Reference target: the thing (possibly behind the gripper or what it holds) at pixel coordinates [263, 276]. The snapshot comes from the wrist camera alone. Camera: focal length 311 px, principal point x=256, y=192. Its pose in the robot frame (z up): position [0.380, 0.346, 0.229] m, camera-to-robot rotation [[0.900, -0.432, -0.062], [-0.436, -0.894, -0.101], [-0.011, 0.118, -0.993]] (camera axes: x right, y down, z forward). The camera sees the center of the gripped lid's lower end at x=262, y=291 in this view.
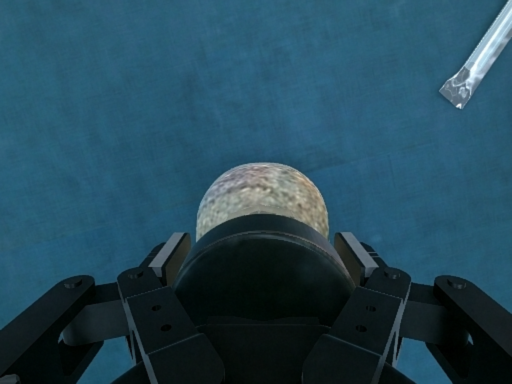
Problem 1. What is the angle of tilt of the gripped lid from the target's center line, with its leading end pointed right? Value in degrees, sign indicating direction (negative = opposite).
0

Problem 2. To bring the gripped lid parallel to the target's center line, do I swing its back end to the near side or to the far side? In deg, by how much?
7° to the near side

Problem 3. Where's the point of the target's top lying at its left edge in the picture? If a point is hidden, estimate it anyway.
x=197, y=278

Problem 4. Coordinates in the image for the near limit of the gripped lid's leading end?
x=260, y=212

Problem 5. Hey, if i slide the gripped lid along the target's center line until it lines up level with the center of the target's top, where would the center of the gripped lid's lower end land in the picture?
x=262, y=277

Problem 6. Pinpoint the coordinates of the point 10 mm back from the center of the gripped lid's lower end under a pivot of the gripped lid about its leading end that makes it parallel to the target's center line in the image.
x=263, y=303

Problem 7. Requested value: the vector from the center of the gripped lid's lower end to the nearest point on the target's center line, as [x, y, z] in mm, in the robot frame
[0.6, 0.1, 0.0]

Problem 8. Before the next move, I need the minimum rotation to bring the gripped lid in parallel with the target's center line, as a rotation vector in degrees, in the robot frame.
[-7, 3, 0]

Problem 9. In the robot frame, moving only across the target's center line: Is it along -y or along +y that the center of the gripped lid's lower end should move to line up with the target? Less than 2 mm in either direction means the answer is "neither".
neither

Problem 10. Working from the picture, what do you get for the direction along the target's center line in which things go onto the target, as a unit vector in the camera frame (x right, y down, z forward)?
[0.01, -0.12, 0.99]

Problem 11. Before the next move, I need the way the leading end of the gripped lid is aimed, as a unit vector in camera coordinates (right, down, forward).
[0.01, -0.24, 0.97]
